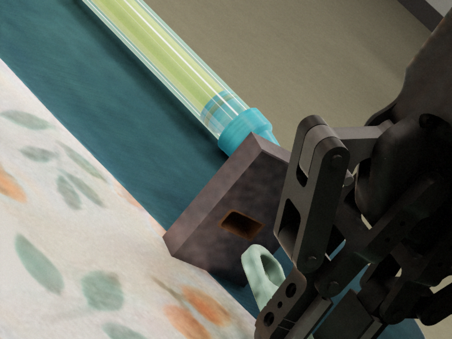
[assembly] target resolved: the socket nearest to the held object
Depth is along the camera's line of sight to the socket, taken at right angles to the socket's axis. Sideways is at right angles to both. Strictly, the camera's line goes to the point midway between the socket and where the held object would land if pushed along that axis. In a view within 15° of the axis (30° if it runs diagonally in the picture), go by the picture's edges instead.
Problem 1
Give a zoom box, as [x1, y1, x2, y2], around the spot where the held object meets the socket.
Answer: [160, 160, 300, 300]
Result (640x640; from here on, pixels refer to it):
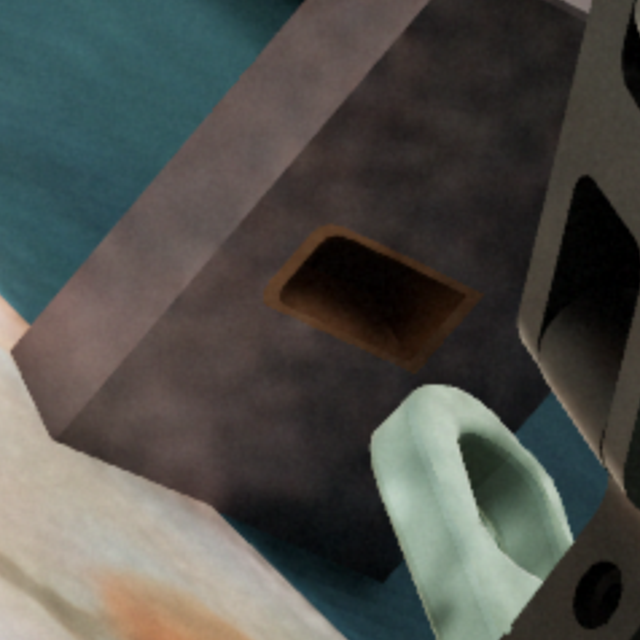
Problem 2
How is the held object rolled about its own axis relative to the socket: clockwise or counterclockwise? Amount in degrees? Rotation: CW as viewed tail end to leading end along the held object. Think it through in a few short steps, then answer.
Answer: Across its leading end, its midline runs from [403, 436] to [455, 381]
Matched to the socket, that would run from [403, 436] to [456, 382]
So it's rolled about 1° counterclockwise
=> Counterclockwise, 1 degree
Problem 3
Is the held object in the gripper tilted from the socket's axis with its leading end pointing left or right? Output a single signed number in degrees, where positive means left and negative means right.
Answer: -3
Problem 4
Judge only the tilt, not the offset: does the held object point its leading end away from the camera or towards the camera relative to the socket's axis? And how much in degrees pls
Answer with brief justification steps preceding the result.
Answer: If it were straight, the held object would be seen about 45° from end-on
It's seen about 48° from end-on
Its tail end leans 48 - 45 = 3° away from the camera, so its leading end points towards the camera
=> Towards, 3 degrees
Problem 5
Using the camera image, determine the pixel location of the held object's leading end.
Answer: [429, 409]
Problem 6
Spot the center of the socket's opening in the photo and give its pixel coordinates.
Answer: [370, 296]
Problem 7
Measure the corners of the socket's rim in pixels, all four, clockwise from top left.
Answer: [331, 229], [468, 294], [408, 362], [271, 299]
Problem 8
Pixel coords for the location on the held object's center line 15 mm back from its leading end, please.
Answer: [475, 513]
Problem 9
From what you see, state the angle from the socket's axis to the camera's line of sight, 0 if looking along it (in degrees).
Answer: 44 degrees
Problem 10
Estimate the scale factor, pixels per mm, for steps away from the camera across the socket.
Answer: 7.0
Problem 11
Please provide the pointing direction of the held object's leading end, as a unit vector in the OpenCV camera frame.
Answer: [-0.29, -0.64, 0.71]
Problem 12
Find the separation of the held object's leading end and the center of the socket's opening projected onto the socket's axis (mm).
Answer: 17.9 mm
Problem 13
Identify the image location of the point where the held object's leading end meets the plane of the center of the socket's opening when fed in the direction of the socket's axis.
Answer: [370, 299]
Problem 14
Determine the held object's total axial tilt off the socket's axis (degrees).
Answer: 4 degrees
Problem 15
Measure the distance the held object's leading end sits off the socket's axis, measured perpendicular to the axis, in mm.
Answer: 0.4 mm
